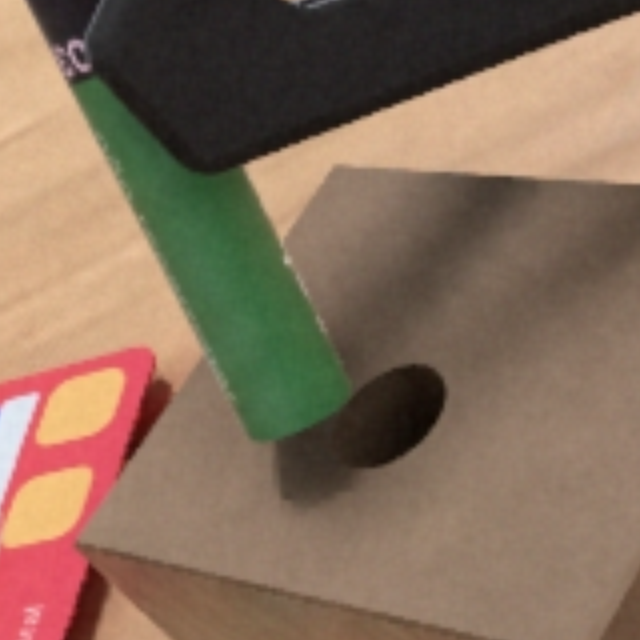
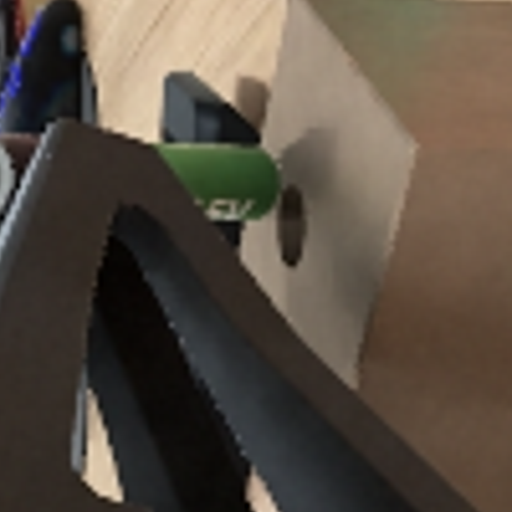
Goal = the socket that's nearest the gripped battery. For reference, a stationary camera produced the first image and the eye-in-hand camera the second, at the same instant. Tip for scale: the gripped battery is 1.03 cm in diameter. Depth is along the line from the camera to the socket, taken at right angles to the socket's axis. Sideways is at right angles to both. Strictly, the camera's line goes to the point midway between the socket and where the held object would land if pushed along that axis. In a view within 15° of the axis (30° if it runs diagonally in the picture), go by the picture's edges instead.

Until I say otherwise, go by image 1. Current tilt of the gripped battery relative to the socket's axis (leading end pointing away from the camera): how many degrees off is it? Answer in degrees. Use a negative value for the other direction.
-22.0

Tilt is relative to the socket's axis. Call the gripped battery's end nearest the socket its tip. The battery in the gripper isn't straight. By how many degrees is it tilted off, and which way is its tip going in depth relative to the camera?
22.0°, tip toward the camera

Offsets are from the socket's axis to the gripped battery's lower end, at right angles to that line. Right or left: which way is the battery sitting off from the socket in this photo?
left

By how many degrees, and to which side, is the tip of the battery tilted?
14.5° to the left
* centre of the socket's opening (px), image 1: x=388, y=416
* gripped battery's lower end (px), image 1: x=302, y=416
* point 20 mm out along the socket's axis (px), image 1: x=263, y=269
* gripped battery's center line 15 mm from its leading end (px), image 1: x=226, y=264
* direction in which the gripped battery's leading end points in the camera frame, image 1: [0.39, 0.87, 0.31]
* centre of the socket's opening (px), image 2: x=291, y=226
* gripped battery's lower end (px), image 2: x=256, y=183
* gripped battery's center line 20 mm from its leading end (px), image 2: x=146, y=181
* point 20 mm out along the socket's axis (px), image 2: x=152, y=223
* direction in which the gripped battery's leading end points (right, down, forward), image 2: [0.78, 0.09, 0.62]
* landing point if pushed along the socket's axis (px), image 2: x=288, y=184
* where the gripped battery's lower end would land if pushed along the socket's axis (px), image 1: x=331, y=448
